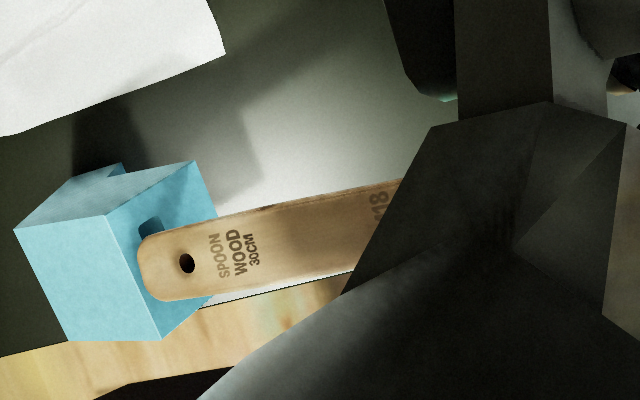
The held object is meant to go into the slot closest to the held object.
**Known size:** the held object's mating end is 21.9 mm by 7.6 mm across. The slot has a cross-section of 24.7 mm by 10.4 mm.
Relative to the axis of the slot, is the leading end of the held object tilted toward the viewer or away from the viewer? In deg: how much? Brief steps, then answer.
If it were straight, the held object would be seen about 40° from end-on
It's seen about 42° from end-on
Its back end leans 42 - 40 = 2° away from the viewer, so its leading end points toward the viewer
Answer: toward, 2°

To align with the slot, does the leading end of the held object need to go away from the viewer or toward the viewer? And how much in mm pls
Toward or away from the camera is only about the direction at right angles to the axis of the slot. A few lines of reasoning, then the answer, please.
Leading end at (146, 270), slot at (162, 254)
Gap along the axis ≈ 2.1 mm
Pushed straight in, it lands at (142, 270)
Its miss has a component of 21.2 px toward the viewer
Scale that way ≈ 2.41 px/mm
Offset = 21.2 / 2.41 = 8.8 mm
Answer: away, 8.8 mm

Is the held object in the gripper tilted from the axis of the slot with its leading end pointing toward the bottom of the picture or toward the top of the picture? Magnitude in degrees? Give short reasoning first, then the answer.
Leading end at (146, 270)
50 mm back along its center line: (268, 244)
If it were straight, that would be at (265, 259)
The difference has a component of 14.6 px toward the top of the picture
At about 3.6 px/mm, that's 14.6 / 3.6 = 4.1 mm
Its back end leans asin(4.1 / 50) = 5° that way, so its leading end points toward the bottom of the picture
Answer: down, 5°

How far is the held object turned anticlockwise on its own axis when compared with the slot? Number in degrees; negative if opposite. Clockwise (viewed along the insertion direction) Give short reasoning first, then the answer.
Across its leading end, its midline runs from (141, 250) to (152, 289)
Matched to the slot, that would run from (137, 252) to (155, 287)
So it's rolled about 14° clockwise
Answer: -14

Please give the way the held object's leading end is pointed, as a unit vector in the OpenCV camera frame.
[-0.81, 0.19, 0.56]

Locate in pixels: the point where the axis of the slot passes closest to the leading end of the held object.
(166, 253)
